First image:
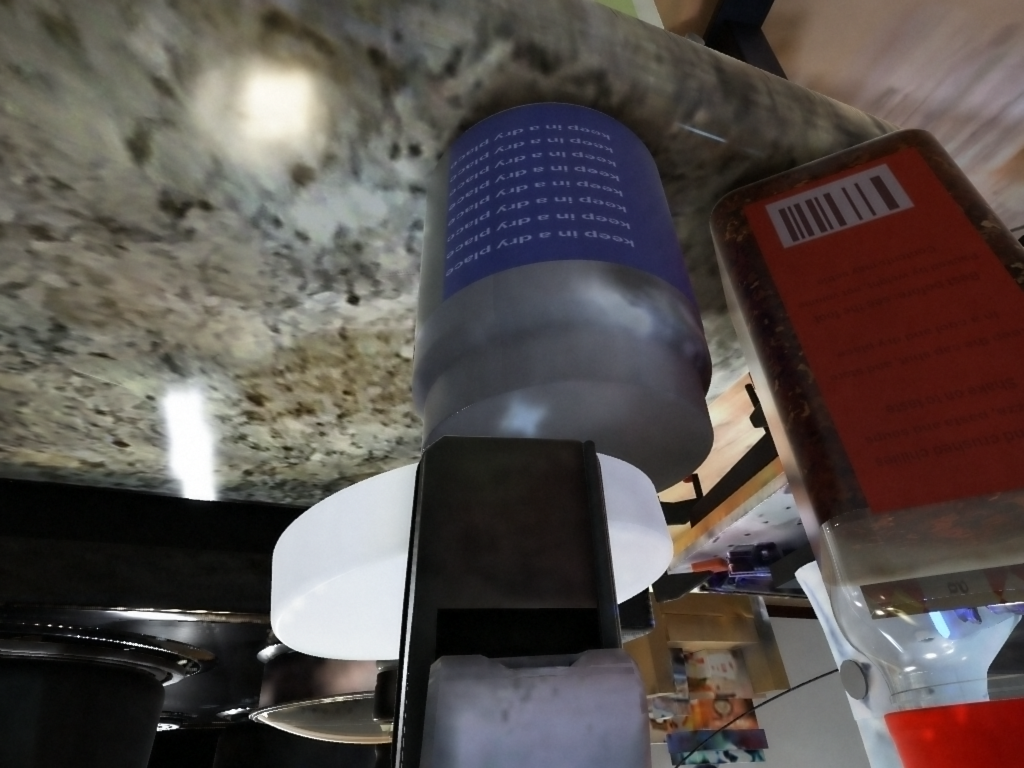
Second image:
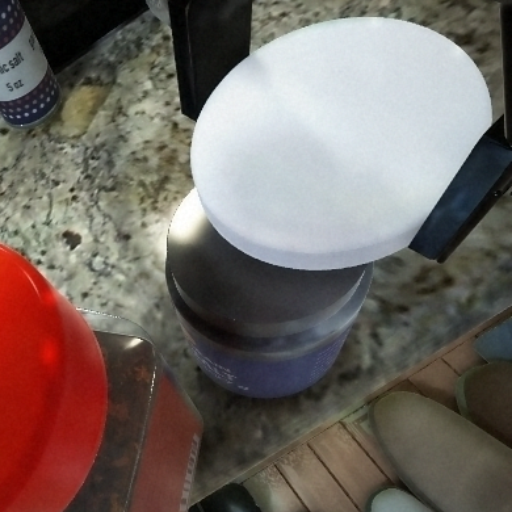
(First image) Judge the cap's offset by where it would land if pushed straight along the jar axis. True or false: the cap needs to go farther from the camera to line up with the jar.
True
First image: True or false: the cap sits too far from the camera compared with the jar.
False
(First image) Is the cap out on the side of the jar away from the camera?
No
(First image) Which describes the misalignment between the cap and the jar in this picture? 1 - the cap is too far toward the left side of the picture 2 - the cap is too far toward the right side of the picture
1
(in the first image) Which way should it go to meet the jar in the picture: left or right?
Right
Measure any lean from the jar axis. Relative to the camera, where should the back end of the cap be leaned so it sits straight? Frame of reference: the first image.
Away from the camera
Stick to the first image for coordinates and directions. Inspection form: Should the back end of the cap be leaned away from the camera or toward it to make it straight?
The back end should be leaned 1.8° away from the camera.
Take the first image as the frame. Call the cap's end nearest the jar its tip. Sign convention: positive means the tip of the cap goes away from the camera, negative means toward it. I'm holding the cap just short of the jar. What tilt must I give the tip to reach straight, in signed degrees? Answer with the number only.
-1.8
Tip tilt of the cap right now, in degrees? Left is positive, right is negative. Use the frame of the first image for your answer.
+8.8°
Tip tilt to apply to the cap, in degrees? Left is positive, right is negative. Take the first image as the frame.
-8.8°
